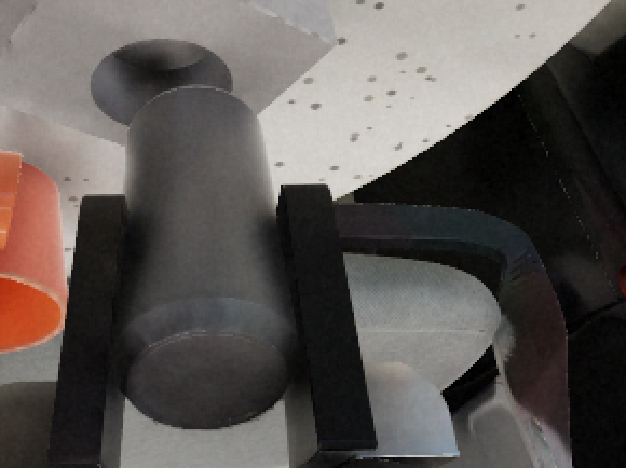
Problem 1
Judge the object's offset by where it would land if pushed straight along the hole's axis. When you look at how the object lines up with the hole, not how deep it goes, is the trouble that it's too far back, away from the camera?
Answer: Yes

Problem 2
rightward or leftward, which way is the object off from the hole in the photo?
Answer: rightward

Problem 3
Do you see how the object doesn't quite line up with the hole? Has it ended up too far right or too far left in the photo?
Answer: It's ended up too far right.

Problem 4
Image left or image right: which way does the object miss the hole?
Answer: Image right

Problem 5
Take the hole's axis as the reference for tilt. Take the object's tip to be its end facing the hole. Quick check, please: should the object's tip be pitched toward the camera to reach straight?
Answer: Yes
